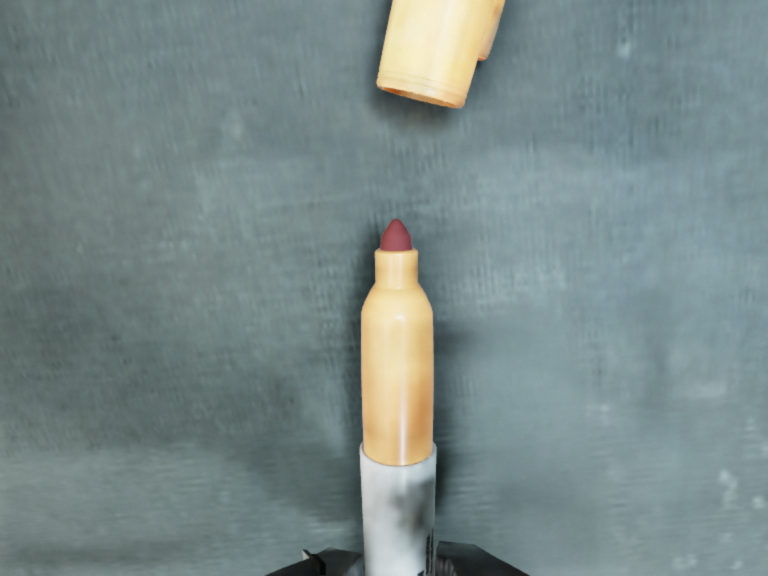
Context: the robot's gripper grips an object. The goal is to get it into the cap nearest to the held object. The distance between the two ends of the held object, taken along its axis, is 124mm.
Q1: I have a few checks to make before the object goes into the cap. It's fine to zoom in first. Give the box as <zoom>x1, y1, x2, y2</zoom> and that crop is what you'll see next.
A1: <zoom>240, 0, 660, 420</zoom>
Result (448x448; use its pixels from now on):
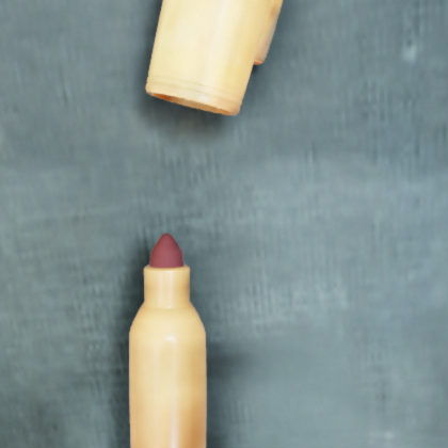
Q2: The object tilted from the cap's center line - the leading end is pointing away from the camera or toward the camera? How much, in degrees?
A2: Away, 5°
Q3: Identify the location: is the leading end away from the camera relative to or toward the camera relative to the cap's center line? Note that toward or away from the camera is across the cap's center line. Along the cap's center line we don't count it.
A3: Toward
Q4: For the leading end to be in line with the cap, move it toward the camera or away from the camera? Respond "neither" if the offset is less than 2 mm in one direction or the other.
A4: Away
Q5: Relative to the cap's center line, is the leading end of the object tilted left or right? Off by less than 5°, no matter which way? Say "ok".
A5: Left
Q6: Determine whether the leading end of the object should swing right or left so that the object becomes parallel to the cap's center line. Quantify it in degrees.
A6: Right, 14°
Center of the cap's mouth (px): (191, 104)
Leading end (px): (166, 232)
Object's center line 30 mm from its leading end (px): (168, 434)
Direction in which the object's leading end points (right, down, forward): [-0.01, -0.98, -0.22]
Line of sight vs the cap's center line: 86°
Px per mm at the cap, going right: 7.3
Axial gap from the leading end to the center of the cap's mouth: 17.1 mm
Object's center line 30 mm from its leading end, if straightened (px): (119, 420)
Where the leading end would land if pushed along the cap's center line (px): (198, 103)
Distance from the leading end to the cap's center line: 4.8 mm
